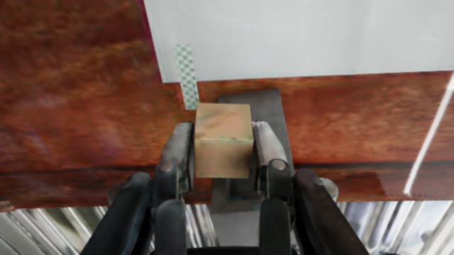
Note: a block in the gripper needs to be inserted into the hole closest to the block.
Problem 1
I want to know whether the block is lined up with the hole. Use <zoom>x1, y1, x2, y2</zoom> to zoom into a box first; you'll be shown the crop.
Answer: <zoom>130, 35, 350, 255</zoom>
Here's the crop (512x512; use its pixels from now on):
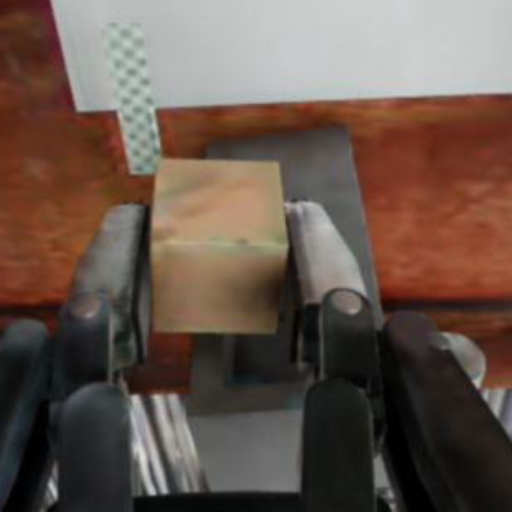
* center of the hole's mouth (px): (286, 329)
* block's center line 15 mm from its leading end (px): (215, 245)
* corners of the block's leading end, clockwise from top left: (158, 245), (267, 248), (275, 334), (151, 332)
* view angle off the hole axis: 40°
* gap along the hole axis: 0.0101 m
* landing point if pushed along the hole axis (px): (220, 313)
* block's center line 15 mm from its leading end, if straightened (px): (202, 245)
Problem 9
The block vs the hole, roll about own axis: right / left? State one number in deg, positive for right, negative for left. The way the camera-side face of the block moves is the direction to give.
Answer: 2
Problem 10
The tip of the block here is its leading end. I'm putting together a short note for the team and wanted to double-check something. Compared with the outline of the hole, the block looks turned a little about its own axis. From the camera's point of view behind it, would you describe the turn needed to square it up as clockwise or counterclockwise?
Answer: Clockwise
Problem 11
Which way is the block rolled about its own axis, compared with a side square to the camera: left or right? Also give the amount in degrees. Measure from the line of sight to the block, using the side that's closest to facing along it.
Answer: right, 3°
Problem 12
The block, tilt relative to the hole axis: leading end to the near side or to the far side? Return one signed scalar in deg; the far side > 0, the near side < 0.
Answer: 2
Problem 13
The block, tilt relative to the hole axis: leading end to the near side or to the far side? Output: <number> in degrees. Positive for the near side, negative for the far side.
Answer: -2
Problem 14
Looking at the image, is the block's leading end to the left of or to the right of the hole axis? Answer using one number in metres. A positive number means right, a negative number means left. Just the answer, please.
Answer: -0.0159
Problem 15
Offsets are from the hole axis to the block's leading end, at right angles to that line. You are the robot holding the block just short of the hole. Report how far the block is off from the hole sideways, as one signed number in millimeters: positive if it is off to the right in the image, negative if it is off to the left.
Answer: -15.9 mm
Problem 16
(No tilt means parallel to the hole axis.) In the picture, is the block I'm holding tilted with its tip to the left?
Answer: Yes
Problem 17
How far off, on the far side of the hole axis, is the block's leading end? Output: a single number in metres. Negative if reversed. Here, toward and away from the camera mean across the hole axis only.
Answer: 0.0099
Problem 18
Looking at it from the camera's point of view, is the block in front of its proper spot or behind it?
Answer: behind
